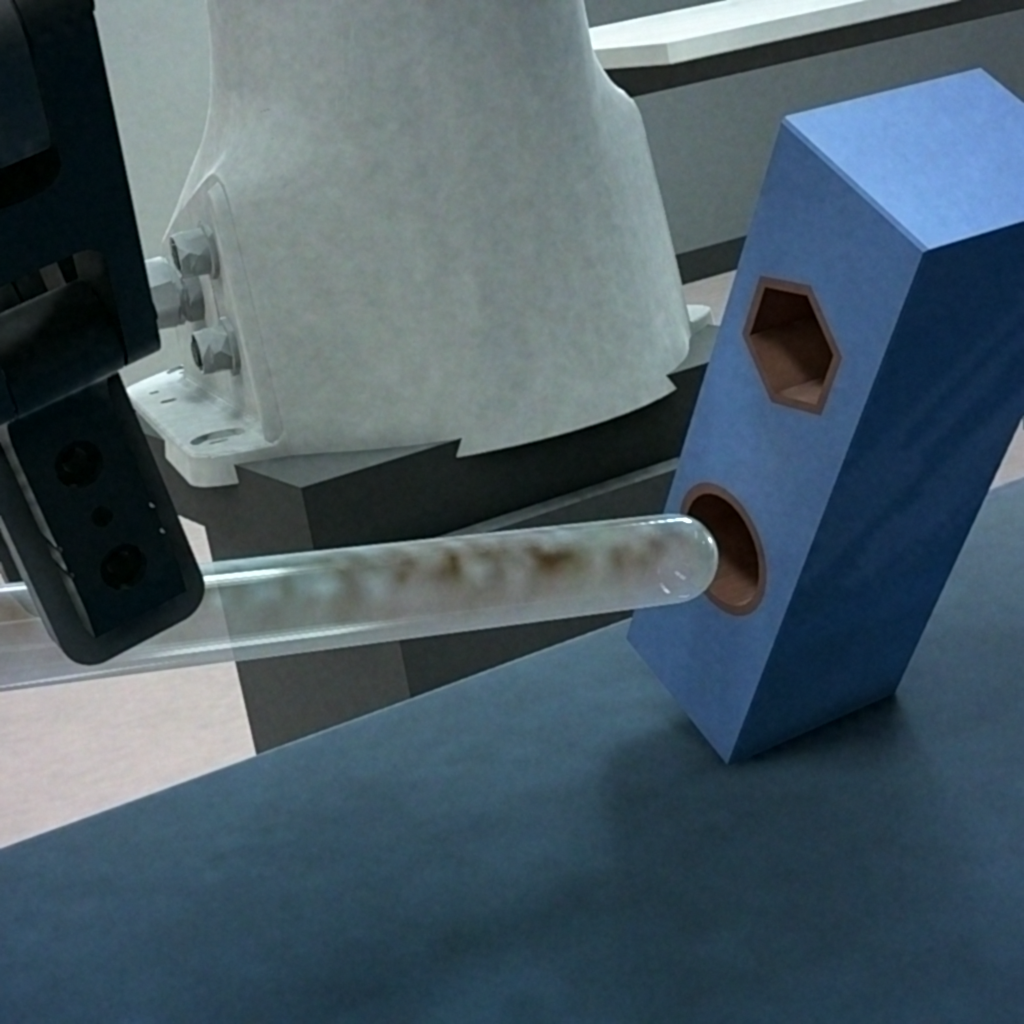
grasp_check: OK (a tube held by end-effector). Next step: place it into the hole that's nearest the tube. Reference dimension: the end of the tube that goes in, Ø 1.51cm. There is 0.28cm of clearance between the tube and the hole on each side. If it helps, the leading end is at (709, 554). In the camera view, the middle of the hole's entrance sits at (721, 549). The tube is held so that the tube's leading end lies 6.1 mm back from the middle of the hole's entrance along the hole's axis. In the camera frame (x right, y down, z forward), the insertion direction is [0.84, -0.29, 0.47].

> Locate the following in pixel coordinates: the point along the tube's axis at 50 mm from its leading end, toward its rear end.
(452, 584)
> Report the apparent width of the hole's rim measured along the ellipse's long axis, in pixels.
118 px
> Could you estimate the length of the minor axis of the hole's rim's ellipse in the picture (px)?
65 px
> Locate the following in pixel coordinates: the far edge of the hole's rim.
(691, 560)
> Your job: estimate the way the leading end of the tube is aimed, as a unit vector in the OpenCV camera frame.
[0.87, -0.09, 0.48]
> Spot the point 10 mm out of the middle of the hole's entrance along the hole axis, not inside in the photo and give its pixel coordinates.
(676, 566)
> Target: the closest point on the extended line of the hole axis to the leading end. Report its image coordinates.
(694, 559)
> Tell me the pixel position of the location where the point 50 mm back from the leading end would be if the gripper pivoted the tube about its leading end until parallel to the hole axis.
(463, 646)
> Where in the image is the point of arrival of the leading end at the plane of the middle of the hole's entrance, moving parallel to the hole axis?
(737, 543)
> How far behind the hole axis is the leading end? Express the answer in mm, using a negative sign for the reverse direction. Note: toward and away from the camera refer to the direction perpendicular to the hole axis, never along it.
-5.2
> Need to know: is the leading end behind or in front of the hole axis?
In front
